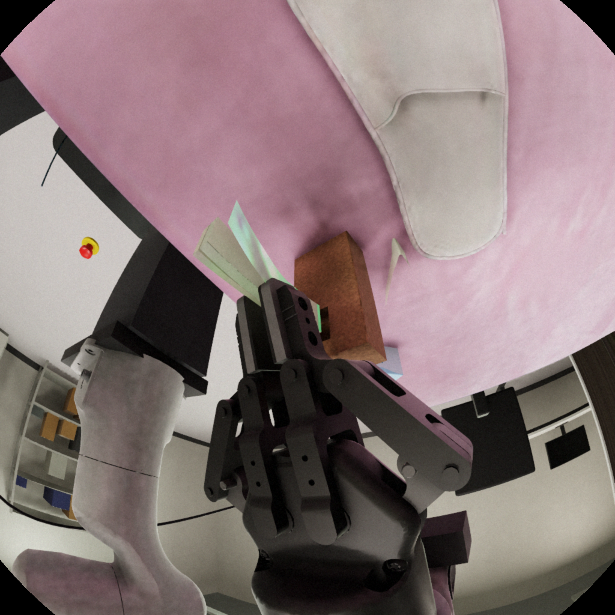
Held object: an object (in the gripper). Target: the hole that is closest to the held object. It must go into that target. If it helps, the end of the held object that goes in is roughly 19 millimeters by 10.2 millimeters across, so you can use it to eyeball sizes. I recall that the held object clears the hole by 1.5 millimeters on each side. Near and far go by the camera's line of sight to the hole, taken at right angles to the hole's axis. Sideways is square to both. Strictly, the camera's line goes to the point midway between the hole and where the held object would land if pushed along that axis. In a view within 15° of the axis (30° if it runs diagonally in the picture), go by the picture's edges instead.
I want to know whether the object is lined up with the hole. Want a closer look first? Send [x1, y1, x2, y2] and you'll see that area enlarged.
[240, 250, 360, 370]
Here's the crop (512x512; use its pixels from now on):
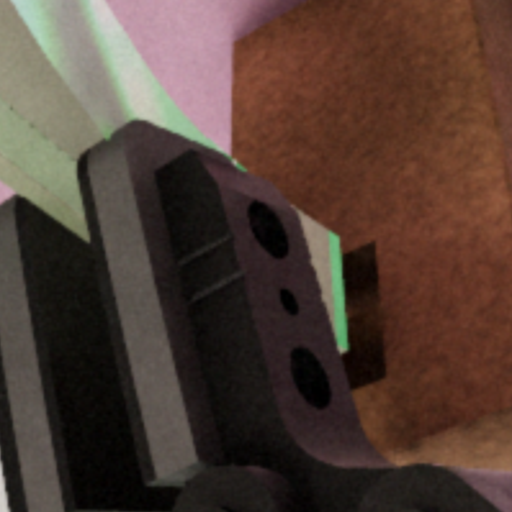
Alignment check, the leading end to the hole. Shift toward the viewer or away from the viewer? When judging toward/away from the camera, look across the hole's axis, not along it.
toward
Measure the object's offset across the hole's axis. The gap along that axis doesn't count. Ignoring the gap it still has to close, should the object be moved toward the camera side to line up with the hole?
Yes
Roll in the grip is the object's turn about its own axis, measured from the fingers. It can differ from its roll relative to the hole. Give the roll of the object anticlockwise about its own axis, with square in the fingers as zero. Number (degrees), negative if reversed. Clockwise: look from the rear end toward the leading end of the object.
1
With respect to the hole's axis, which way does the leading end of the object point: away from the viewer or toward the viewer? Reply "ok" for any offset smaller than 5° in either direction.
ok
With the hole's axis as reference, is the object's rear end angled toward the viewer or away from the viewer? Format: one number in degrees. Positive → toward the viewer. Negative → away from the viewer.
-1
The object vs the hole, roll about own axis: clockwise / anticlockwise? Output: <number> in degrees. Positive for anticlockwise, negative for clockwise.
2
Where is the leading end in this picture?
(314,306)
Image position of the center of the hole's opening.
(338,324)
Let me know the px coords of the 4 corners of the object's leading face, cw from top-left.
(282,265), (339,236), (348,350), (287,378)
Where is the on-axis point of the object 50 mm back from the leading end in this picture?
(38,83)
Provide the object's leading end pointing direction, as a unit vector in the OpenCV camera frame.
[0.60, 0.51, 0.62]
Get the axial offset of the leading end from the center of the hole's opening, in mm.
2.8 mm
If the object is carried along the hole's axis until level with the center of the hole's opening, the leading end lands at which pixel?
(326,316)
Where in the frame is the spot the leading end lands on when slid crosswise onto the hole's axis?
(325,314)
